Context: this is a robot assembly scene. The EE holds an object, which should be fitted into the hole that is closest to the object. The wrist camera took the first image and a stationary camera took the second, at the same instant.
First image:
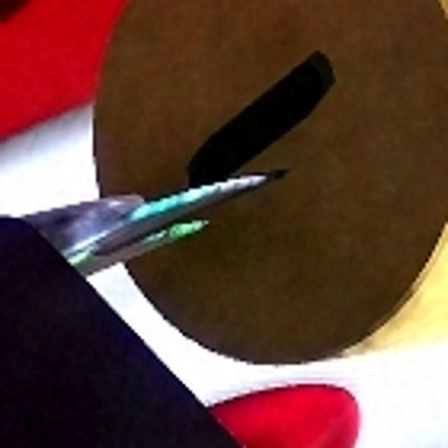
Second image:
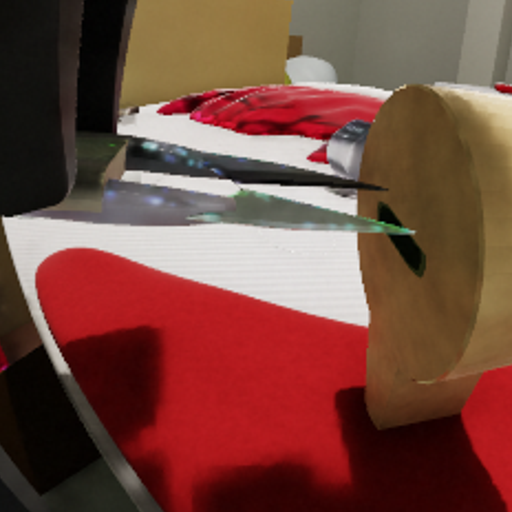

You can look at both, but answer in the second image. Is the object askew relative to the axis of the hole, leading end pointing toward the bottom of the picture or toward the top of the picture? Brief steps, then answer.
Leading end at (407, 211)
50 mm back along its center line: (102, 172)
If it were straight, that would be at (110, 231)
The difference has a component of 54.7 px toward the top of the picture
At about 6.79 px/mm, that's 54.7 / 6.79 = 8.1 mm
Its tail end leans asin(8.1 / 50) = 9° that way, so its leading end points toward the bottom of the picture
Final answer: down

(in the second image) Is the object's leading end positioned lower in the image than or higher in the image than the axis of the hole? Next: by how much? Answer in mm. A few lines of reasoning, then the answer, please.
Leading end at (407, 211), hole at (398, 234)
Gap along the axis ≈ 0.9 mm
Pushed straight in, it lands at (411, 211)
Its miss has a component of 23.3 px toward the top of the picture
Scale that way ≈ 5.46 px/mm
Offset = 23.3 / 5.46 = 4.3 mm
Final answer: higher, 4.3 mm

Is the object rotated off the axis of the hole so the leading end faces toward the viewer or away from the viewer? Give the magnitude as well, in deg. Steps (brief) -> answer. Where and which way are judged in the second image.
If it were straight, the object would be seen about 66° from end-on
It's seen about 59° from end-on
Its tail end leans 66 - 59 = 7° toward the viewer, so its leading end points away from the viewer
Final answer: away, 7°

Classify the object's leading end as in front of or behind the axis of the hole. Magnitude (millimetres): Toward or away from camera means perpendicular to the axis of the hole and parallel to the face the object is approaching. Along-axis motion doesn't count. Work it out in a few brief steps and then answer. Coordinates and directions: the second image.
The second image: leading end at (407, 211), hole at (398, 234)
The first image: leading end at (254, 193), hole at (257, 127)
Let g be the gap along the axis, d the offset away from the second image's camera, and s the offset downward in the second image
s ≈ -4.3 mm
In the second image it looks -1.8 mm out along the axis: 0.93 g + 0.38 d + 0.01 s = -1.8
In the first image it looks 8.0 mm across the axis (down is positive): -0.91 d - 0.43 s = 8.0
Solving: g = 0.9 mm, d = -6.8 mm
Final answer: in front, 6.8 mm
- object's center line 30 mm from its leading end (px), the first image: (92, 249)
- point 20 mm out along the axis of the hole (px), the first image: (143, 119)
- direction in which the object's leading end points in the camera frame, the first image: [0.62, -0.17, 0.76]
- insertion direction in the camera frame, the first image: [0.69, 0.03, 0.72]
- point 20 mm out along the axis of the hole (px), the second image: (293, 241)
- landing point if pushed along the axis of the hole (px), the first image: (258, 194)

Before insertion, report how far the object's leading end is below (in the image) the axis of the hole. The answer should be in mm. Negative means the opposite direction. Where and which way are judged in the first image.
8.0

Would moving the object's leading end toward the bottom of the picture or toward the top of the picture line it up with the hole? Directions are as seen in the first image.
up
